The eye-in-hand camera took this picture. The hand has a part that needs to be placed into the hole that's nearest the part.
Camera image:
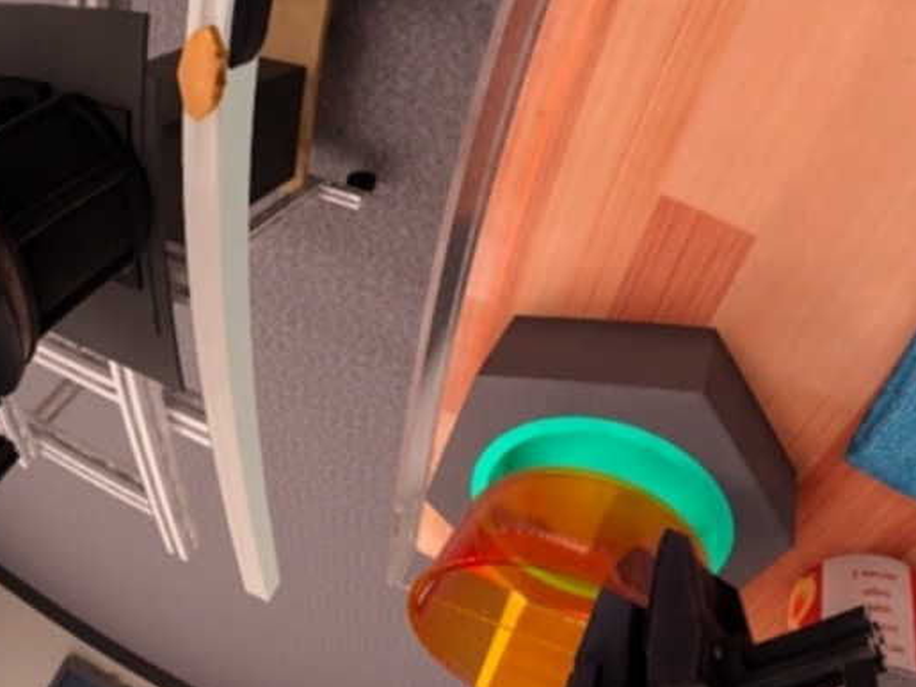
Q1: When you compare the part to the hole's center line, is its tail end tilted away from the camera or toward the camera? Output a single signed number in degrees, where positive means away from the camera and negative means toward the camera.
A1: 0

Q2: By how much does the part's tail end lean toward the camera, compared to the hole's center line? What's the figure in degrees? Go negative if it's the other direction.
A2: 0

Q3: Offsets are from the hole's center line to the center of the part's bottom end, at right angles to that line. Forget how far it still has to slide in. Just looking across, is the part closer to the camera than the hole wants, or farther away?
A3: closer

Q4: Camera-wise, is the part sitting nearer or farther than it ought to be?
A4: nearer

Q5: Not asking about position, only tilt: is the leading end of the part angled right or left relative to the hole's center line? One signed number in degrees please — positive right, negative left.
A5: 1
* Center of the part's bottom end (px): x=587, y=554
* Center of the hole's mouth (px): x=598, y=522
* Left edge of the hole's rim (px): x=485, y=487
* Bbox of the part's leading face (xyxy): [473, 463, 709, 625]
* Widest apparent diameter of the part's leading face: 243 px
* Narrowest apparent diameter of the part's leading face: 150 px
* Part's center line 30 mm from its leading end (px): x=561, y=633
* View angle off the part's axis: 52°
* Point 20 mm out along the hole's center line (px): x=584, y=567
